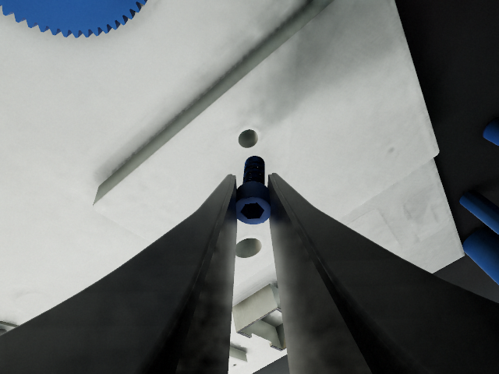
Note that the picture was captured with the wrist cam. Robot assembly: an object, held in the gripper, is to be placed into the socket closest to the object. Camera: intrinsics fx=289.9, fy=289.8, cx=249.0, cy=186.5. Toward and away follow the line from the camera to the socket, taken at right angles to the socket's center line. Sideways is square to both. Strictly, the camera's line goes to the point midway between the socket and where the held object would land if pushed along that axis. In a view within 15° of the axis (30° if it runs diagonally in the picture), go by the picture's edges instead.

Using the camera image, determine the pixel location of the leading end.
[254, 163]

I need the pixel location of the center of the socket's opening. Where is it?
[248, 138]

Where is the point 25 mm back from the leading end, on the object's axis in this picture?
[252, 204]

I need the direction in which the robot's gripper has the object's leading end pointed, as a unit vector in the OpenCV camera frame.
[0.04, -0.61, 0.79]

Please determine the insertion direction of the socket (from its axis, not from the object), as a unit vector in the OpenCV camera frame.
[-0.22, -0.60, 0.77]

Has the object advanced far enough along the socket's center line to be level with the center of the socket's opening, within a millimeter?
No

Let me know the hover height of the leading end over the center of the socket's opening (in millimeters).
16.6 mm

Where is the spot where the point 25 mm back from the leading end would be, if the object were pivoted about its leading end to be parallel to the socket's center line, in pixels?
[272, 203]

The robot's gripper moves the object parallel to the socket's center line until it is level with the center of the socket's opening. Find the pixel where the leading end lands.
[246, 143]

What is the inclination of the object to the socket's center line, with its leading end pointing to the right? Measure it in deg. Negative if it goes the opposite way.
+14.1

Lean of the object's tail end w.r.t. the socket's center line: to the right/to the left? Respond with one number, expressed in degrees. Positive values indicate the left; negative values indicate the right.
+14.1

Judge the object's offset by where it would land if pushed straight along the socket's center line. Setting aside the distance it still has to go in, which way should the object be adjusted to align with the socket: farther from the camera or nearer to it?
Nearer

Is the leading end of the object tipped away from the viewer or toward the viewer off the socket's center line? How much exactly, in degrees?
Away, 6.0°

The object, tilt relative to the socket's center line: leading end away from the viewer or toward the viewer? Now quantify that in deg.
Away, 6.0°

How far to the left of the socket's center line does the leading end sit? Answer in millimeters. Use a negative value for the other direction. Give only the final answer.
+1.9
